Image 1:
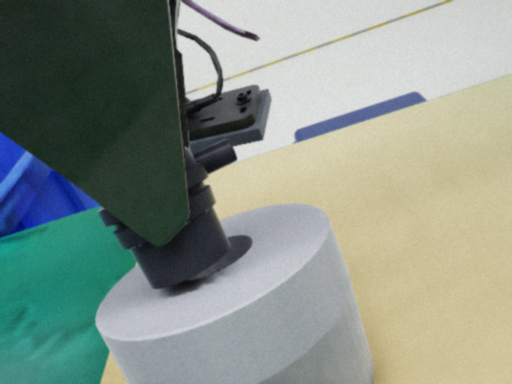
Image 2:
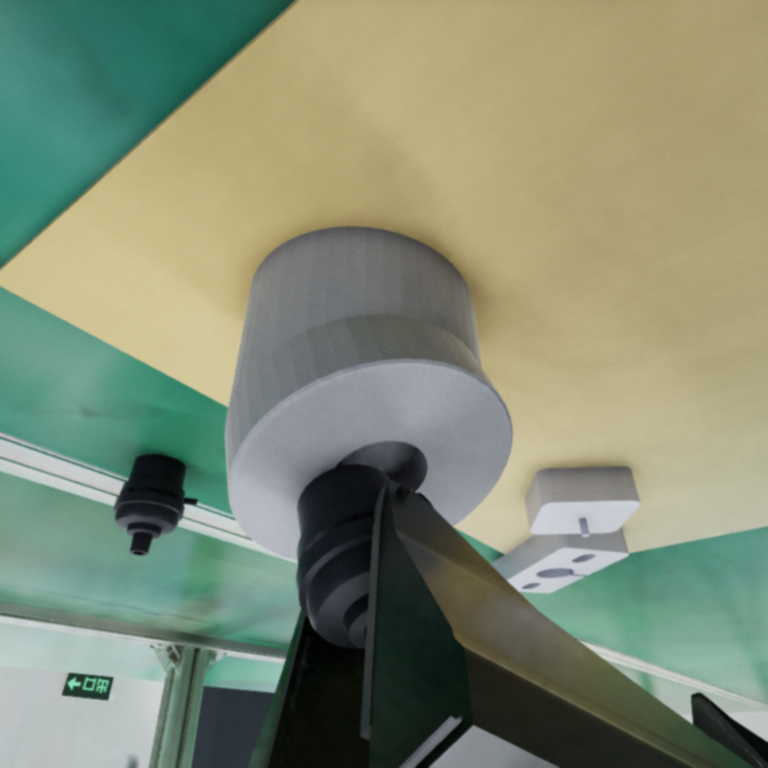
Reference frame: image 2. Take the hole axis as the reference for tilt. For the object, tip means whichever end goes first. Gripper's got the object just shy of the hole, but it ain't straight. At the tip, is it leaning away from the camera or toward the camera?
Away
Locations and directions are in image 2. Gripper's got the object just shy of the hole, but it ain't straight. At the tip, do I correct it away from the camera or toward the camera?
Toward
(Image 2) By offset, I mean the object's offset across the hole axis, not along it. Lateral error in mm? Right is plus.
-11.0 mm
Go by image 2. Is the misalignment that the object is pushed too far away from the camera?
Yes
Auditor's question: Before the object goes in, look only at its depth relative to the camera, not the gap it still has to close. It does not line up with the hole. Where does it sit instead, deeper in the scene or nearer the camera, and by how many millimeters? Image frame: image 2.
Deeper in the scene, 1.7 mm
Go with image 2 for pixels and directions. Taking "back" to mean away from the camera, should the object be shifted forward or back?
forward
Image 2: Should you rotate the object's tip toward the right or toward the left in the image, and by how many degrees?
Toward the right, 2°
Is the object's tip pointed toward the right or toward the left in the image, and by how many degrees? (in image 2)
Toward the left, 2°
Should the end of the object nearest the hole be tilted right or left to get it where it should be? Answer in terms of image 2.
right
